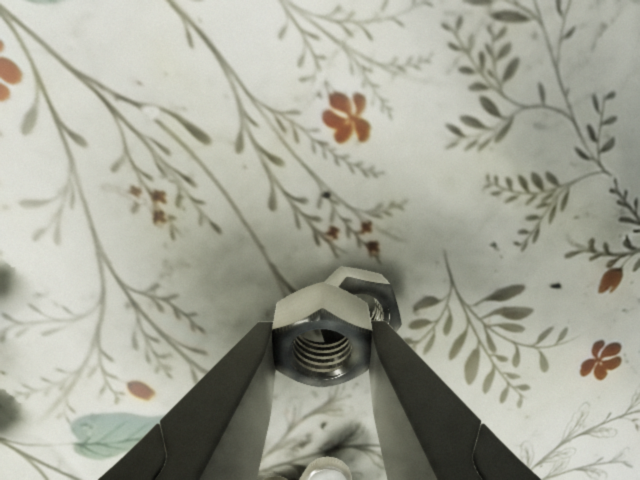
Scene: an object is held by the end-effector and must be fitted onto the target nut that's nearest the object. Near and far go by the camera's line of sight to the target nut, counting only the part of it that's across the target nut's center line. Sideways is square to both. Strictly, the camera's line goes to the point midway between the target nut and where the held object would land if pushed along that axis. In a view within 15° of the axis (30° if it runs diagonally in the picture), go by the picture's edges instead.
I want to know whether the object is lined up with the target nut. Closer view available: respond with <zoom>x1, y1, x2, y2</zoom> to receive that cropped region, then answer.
<zoom>180, 190, 440, 450</zoom>
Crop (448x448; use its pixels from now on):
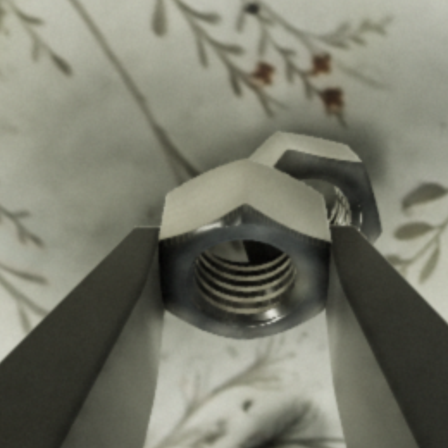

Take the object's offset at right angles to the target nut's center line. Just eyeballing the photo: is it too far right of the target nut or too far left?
It's too far left.

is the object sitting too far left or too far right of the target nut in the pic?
too far left

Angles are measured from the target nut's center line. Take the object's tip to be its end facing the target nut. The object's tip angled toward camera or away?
toward

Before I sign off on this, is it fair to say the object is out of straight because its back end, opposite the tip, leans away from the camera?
Yes

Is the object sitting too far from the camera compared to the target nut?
No

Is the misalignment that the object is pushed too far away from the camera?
No

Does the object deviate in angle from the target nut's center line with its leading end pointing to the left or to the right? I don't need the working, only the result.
Right

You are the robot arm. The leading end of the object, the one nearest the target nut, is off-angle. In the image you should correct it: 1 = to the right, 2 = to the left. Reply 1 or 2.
2

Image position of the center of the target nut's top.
(310, 224)

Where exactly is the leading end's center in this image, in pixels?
(244, 222)

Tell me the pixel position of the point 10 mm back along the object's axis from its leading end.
(244, 273)

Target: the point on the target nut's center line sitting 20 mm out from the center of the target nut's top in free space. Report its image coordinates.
(347, 292)

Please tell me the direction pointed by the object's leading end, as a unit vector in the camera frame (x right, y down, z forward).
[0.01, -0.49, 0.87]

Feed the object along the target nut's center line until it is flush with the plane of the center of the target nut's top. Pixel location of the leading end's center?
(241, 211)

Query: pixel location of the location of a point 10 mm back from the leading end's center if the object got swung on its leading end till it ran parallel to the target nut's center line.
(254, 255)

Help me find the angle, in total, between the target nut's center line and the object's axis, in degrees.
18 degrees
